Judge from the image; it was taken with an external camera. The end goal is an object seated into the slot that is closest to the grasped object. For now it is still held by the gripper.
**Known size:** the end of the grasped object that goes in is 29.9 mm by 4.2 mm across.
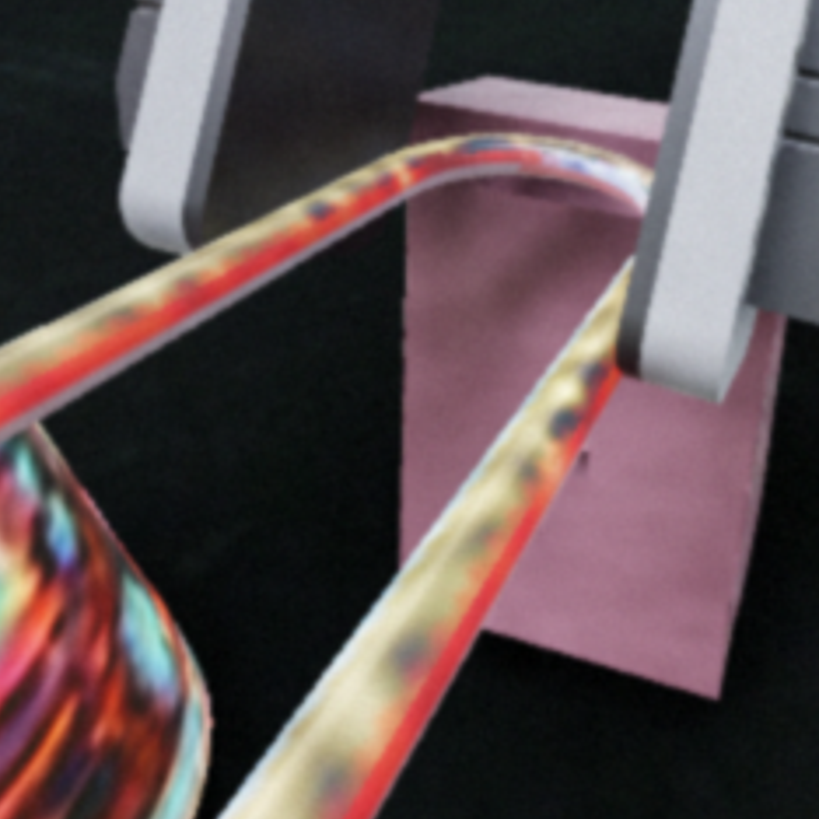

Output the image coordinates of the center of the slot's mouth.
(597, 187)
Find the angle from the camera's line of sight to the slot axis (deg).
26
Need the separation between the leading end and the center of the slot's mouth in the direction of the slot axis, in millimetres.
5.0
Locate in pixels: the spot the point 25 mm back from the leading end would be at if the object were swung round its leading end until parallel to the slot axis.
(464, 236)
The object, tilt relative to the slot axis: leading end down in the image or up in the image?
Up
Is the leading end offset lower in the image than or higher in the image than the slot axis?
Higher
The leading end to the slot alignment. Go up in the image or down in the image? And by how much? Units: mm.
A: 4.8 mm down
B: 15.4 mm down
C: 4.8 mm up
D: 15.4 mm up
A
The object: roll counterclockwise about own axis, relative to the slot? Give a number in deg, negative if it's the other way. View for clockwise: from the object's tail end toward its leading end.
-4
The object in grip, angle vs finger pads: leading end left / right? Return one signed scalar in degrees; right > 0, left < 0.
-2
